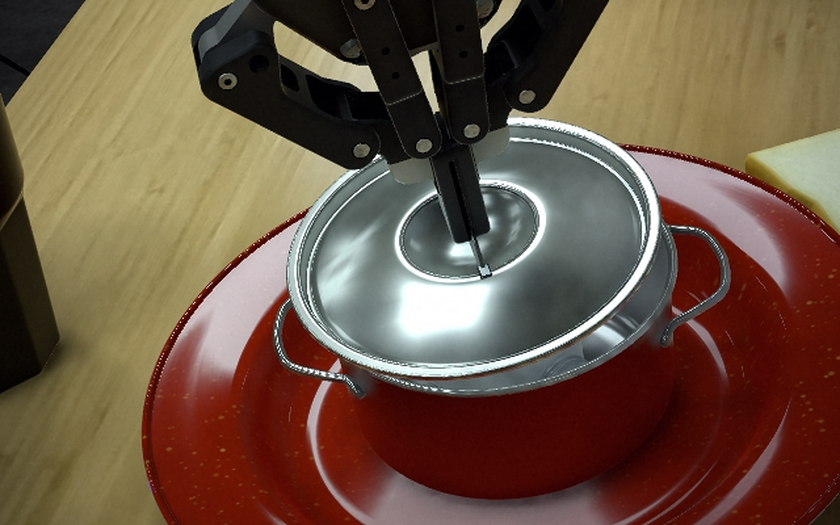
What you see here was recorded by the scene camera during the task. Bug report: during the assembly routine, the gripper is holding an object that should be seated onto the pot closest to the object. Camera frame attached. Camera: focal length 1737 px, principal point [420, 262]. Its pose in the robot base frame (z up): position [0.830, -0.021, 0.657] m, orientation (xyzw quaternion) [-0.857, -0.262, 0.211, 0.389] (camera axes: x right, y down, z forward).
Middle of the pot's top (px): [494, 269]
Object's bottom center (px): [473, 250]
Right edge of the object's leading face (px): [645, 212]
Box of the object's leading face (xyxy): [305, 139, 648, 378]
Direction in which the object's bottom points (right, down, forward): [0.21, 0.72, 0.66]
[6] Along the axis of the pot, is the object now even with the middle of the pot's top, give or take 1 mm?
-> No
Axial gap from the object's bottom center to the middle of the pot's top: 16.5 mm
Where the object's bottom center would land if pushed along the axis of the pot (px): [480, 289]
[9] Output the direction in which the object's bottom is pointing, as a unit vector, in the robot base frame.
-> [0.00, 0.09, -1.00]
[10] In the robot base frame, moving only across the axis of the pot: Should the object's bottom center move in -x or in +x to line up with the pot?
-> -x
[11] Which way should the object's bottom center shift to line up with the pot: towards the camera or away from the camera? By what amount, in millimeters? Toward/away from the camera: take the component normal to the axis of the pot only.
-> 9.2 mm away
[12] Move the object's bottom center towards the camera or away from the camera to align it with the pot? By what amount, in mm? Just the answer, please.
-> 9.2 mm away
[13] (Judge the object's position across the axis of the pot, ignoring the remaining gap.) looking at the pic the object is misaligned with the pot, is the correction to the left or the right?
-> to the right
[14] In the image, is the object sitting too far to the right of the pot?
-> No
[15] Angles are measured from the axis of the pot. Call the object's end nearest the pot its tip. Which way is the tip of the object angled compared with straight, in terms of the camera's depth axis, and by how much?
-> Away from the camera, 4°
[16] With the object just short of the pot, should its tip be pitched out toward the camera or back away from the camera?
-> Out toward the camera
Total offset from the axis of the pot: 10.7 mm
